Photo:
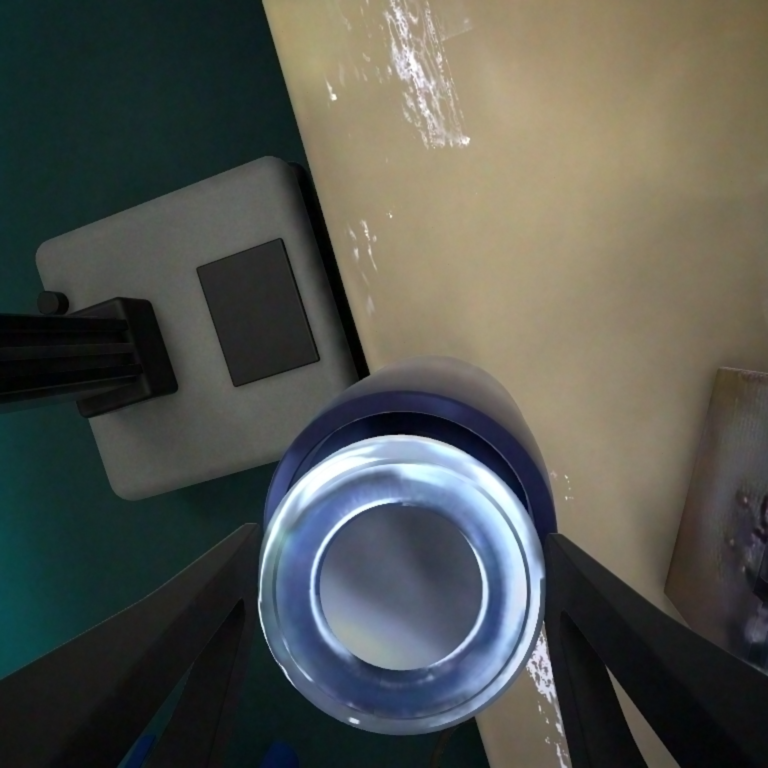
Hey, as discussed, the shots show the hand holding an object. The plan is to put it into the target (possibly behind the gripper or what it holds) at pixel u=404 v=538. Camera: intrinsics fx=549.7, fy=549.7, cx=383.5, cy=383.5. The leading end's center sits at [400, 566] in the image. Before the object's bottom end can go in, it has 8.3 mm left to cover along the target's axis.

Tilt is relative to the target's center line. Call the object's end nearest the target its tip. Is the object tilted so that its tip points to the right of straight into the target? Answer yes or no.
no
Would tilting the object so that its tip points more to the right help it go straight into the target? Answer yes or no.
yes
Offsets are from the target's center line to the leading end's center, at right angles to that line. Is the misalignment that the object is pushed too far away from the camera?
Yes
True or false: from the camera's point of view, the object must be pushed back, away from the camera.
False
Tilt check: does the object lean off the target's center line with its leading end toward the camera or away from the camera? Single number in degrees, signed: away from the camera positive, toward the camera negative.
10
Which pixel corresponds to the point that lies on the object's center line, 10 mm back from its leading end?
[400, 580]
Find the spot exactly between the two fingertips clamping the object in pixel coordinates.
[401, 551]
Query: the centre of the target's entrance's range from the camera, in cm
13.8 cm
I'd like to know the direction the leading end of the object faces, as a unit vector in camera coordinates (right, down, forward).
[0.02, 0.04, 1.00]
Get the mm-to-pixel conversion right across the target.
4.2
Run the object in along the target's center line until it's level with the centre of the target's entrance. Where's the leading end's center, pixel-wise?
[404, 552]
